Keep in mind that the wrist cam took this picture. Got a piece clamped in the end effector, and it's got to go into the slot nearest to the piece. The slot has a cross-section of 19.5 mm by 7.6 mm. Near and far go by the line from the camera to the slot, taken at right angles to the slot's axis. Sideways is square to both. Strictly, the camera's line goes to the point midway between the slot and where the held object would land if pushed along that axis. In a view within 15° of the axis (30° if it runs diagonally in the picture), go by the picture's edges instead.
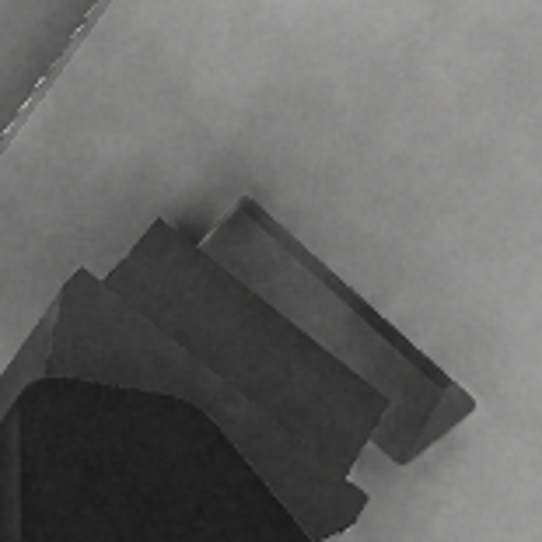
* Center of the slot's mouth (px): (323, 332)
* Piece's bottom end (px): (248, 337)
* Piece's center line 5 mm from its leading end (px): (216, 381)
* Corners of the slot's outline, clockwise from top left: (245, 194), (478, 404), (399, 467), (179, 266)
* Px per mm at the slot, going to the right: 15.8
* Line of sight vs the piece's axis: 42 degrees
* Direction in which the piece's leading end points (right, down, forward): [0.51, -0.53, 0.68]
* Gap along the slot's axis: 1.8 mm
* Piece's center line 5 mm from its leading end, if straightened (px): (218, 374)
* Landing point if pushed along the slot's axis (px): (258, 325)
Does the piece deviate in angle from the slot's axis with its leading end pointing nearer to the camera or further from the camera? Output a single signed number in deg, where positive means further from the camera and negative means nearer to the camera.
-6
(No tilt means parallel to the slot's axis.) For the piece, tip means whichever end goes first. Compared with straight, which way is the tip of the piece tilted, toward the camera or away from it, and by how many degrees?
Toward the camera, 6°
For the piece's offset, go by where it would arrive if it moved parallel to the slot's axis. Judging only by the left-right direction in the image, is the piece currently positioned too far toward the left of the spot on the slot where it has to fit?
Yes
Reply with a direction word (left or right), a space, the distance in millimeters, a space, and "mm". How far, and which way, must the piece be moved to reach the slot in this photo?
right 3.6 mm
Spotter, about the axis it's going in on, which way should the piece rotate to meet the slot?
Clockwise
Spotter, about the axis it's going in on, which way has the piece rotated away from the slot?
Counterclockwise
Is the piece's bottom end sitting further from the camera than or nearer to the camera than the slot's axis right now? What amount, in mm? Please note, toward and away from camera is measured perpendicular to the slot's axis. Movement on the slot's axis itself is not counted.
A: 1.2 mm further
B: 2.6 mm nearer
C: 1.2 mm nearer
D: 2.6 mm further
D
